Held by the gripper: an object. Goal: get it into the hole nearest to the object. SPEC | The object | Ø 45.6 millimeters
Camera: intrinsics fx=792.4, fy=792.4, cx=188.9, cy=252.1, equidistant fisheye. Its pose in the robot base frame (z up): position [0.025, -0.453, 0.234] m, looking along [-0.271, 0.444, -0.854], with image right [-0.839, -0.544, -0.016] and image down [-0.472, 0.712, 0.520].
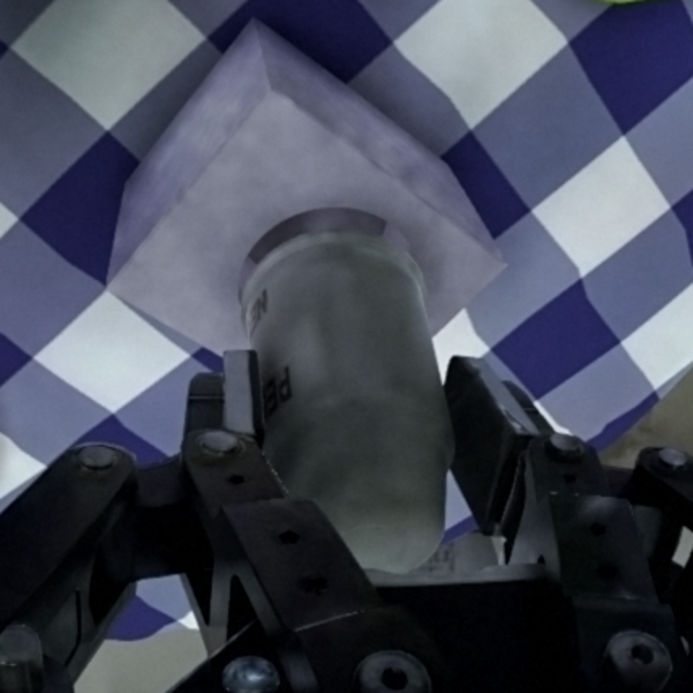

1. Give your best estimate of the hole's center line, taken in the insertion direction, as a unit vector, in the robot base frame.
[0.00, 0.00, -1.00]
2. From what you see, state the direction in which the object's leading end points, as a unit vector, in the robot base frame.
[0.00, -0.06, -1.00]
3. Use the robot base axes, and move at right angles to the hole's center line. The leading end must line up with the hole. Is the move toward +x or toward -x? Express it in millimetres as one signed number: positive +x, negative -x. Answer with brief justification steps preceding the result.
Move to the right ≈ -0.2 mm, along [-0.65, -0.76, 0.00]
Move away from the viewer ≈ 4.4 mm, along [-0.76, 0.65, 0.00]
x: -0.2 × -0.65 + 4.4 × -0.76 = -3.2 mm
Answer: -3.2
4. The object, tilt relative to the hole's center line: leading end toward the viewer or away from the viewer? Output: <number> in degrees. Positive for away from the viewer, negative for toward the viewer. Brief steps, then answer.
If it were straight, the object would be seen about 36° from end-on
It's seen about 39° from end-on
Its tail end leans 39 - 36 = 3° away from the viewer, so its leading end points toward the viewer
Answer: -3
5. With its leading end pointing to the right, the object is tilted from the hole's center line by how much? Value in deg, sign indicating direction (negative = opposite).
+3
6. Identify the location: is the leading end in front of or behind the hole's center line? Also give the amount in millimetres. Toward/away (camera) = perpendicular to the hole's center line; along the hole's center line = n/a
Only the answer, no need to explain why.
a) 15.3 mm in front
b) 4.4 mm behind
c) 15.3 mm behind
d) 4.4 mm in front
d
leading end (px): (333, 306)
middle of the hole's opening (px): (328, 287)
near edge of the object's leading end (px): (315, 229)
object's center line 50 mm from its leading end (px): (356, 463)
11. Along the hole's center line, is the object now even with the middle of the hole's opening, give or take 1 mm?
no
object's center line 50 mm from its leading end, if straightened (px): (366, 454)
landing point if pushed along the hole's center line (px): (326, 273)
